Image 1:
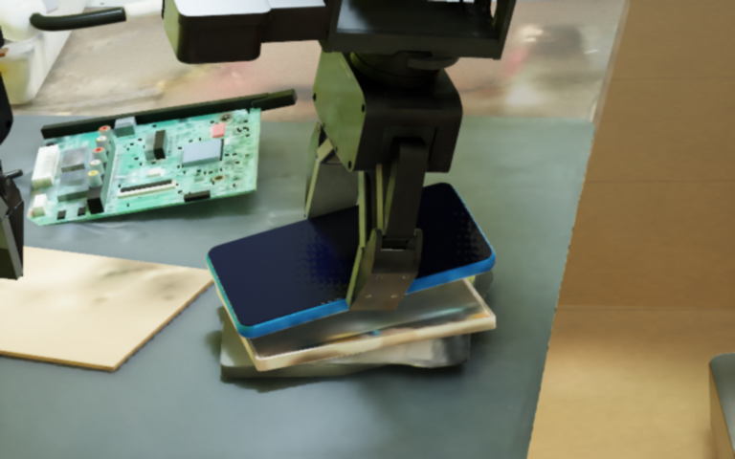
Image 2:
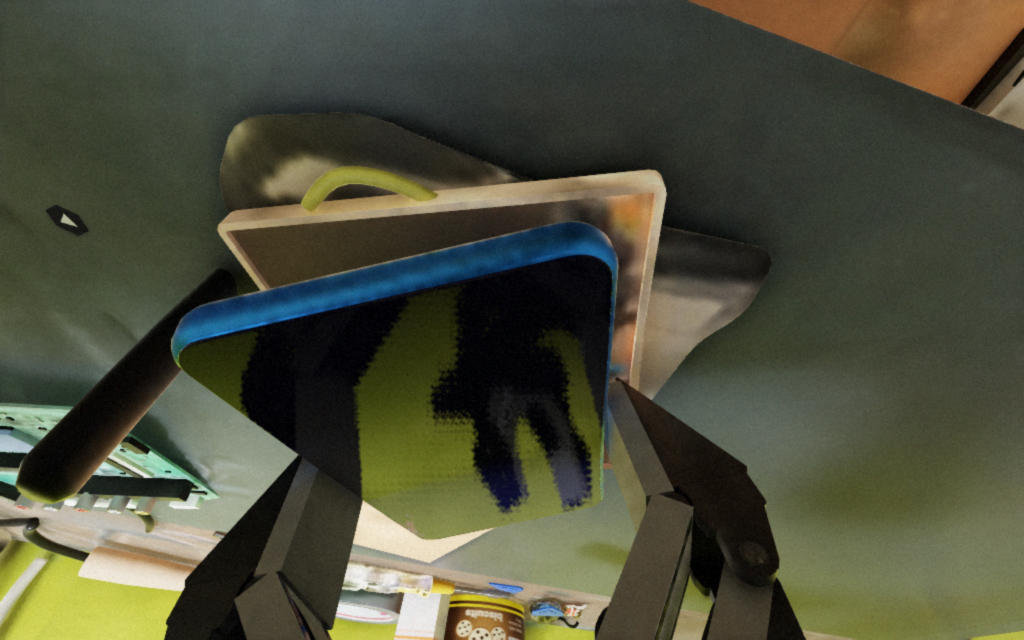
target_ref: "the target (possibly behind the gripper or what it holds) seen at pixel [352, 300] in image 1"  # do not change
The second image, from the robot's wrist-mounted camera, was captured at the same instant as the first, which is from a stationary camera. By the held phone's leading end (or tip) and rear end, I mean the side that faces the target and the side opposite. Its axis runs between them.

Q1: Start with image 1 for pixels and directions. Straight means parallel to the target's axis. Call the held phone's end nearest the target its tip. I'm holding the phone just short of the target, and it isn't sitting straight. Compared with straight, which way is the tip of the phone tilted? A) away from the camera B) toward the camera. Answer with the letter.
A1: A
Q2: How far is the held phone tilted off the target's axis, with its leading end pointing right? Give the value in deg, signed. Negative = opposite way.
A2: 3
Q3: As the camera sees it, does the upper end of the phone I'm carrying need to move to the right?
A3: Yes
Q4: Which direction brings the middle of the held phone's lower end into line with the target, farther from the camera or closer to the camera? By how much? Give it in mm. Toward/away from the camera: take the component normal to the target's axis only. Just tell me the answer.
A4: farther, 1.4 mm
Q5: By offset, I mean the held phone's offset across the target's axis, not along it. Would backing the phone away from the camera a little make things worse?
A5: No
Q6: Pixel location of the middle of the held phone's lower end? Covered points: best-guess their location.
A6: x=349, y=264
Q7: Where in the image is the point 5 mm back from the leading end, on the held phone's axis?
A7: x=348, y=257
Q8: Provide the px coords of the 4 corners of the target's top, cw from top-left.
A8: x=219, y=282, x=435, y=244, x=492, y=318, x=260, y=361
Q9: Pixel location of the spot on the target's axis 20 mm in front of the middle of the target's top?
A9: x=349, y=267
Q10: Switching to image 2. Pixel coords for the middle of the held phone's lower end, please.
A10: x=471, y=433
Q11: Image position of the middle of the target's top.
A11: x=477, y=375
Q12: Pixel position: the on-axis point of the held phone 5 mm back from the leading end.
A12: x=473, y=449
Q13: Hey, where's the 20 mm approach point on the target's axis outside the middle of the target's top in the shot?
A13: x=468, y=427
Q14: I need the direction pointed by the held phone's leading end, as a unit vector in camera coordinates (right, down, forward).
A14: [-0.15, -0.76, 0.64]
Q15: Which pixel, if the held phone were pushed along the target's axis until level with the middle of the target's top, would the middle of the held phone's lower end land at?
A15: x=481, y=374
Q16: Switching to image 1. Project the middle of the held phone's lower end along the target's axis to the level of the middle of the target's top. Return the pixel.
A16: x=353, y=301
